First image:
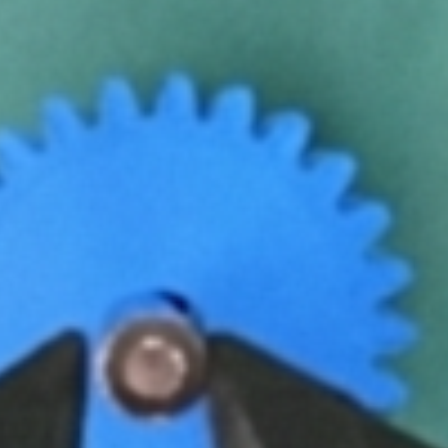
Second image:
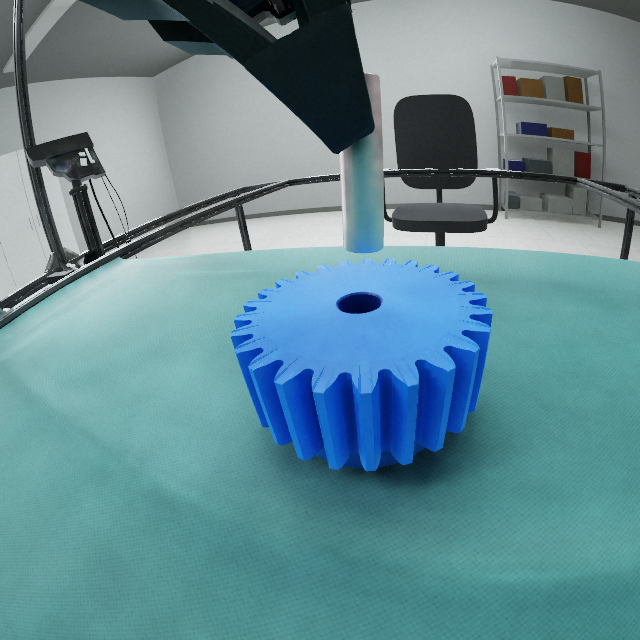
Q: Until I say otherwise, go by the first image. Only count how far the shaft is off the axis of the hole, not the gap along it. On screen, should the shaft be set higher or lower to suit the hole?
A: lower
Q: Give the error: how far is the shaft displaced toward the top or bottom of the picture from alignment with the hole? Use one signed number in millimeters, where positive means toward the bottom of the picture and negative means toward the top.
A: -2.9 mm
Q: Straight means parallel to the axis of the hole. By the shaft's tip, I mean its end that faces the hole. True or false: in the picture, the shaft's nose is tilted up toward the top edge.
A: False
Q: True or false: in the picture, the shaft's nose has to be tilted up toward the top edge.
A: True
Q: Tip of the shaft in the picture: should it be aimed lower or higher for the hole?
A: higher
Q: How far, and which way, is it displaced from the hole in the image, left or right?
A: 3.2 mm left
